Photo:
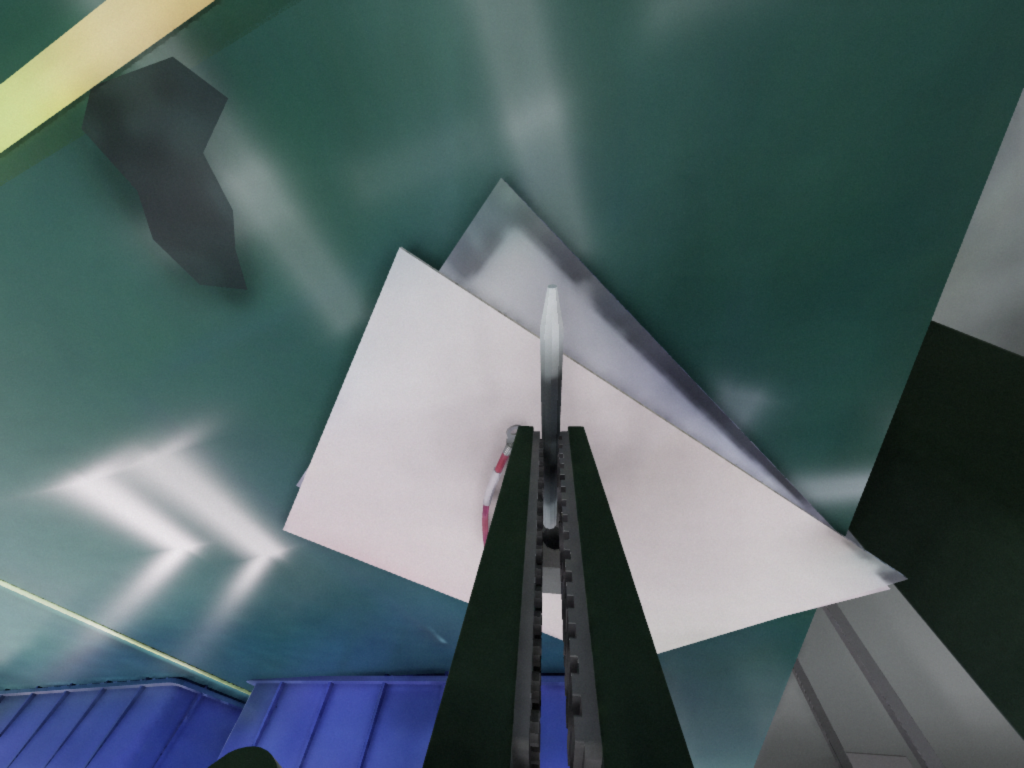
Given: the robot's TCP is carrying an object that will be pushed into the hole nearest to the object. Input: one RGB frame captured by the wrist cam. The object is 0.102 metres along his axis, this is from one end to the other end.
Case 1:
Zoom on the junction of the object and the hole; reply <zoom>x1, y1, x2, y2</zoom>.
<zoom>480, 450, 620, 590</zoom>
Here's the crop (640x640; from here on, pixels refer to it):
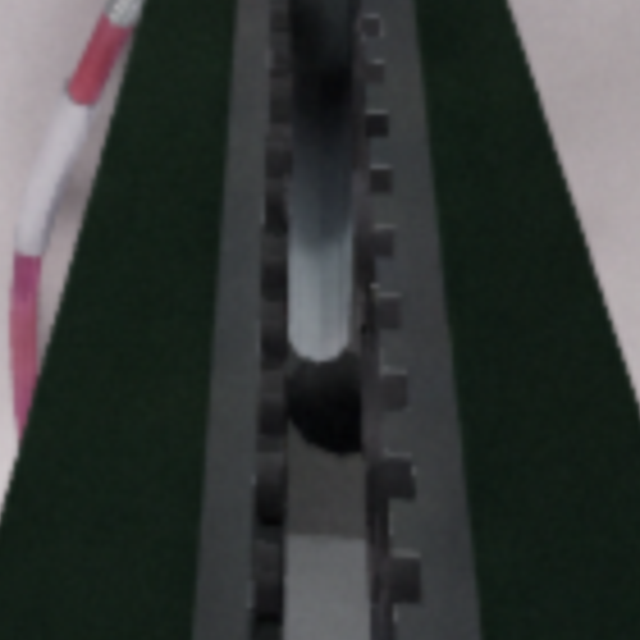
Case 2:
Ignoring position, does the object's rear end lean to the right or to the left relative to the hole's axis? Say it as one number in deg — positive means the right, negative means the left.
-0.6
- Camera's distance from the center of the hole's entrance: 16.6 cm
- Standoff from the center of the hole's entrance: 21 mm
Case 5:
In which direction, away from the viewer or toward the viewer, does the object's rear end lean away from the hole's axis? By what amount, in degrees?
Toward, 7.3°
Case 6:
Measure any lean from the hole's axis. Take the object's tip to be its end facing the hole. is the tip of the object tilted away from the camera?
yes
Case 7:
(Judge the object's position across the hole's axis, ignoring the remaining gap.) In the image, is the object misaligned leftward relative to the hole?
Yes
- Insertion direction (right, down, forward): [0.04, 0.83, 0.55]
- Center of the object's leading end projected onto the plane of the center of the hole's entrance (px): (313, 461)
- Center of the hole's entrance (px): (341, 400)
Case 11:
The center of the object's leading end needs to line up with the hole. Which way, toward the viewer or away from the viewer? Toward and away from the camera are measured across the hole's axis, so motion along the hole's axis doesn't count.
Away
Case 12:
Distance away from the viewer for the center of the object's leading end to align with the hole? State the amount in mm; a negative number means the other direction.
7
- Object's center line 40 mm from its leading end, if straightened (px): (330, 19)
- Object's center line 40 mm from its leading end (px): (321, 74)
